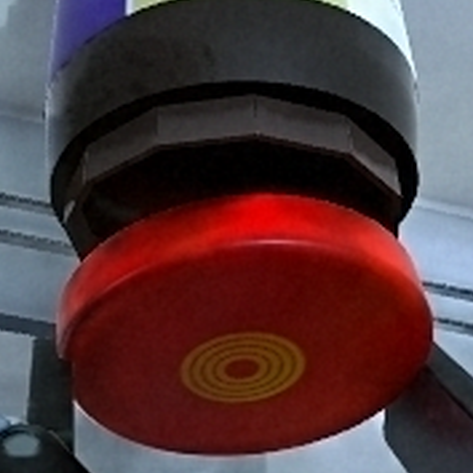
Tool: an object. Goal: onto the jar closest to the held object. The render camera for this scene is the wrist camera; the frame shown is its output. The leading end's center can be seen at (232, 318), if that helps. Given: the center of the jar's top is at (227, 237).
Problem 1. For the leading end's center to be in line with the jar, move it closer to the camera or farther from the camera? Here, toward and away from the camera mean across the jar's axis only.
closer
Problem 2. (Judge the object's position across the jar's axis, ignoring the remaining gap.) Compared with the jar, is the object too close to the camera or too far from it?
Too far
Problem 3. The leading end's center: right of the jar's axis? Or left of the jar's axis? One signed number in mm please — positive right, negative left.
0.4
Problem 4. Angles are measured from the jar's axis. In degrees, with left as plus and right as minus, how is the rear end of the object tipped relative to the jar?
-7°
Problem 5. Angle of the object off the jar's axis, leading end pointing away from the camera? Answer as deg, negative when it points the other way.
11
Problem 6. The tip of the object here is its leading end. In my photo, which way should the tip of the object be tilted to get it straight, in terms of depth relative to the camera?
Toward the camera
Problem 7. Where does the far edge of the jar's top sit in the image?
(230, 311)
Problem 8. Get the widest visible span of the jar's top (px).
336 px
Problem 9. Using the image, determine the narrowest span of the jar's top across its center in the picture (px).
173 px
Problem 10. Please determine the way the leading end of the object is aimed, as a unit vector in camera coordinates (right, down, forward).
[0.02, -0.70, 0.72]
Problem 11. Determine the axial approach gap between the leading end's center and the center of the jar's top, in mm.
8.8 mm
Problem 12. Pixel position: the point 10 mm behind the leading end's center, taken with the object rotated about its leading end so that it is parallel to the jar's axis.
(234, 369)
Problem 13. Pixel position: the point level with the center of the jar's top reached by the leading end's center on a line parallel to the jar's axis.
(230, 275)
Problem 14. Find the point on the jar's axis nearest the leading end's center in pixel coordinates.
(228, 281)
